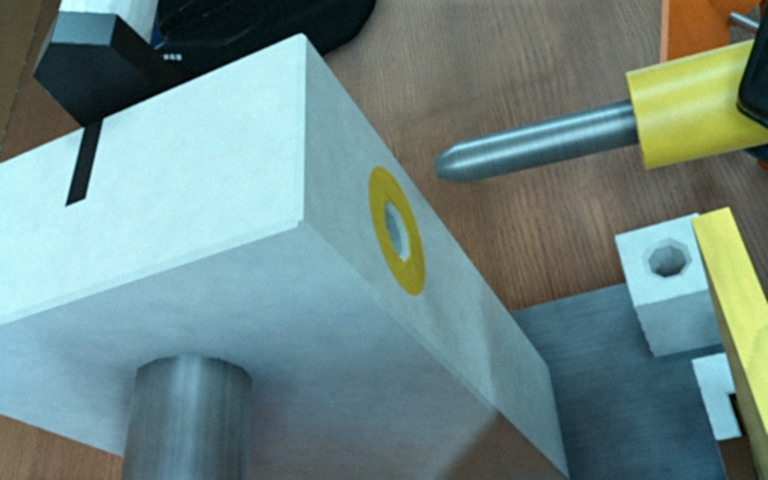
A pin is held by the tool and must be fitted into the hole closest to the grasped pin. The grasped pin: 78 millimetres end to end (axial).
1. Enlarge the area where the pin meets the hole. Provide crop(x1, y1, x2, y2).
crop(240, 0, 580, 340)
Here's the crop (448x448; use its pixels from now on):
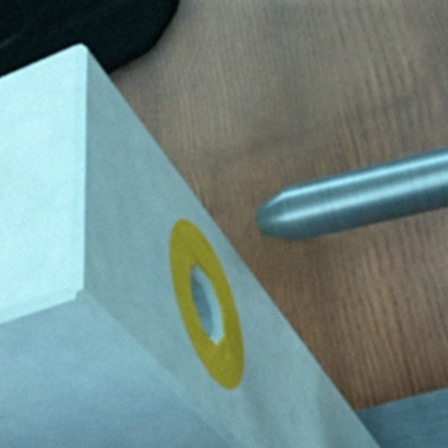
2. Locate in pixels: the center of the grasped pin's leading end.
(259, 222)
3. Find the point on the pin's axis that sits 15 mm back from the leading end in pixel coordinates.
(361, 197)
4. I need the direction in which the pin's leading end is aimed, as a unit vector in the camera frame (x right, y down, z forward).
[-0.92, 0.19, 0.33]
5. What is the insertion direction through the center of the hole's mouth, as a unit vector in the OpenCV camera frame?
[-0.90, 0.28, 0.33]
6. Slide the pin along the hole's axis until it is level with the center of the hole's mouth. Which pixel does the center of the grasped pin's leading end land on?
(194, 244)
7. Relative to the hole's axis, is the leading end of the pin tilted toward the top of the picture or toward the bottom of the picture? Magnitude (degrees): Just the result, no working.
5° up
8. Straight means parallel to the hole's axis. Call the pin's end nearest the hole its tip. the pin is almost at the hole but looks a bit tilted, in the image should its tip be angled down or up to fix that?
its tip should be angled down.
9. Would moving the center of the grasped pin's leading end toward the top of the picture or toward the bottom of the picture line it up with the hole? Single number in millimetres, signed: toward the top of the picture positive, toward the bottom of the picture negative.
-9.0
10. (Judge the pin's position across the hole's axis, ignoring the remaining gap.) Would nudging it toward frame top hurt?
Yes
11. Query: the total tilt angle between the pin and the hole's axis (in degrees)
5
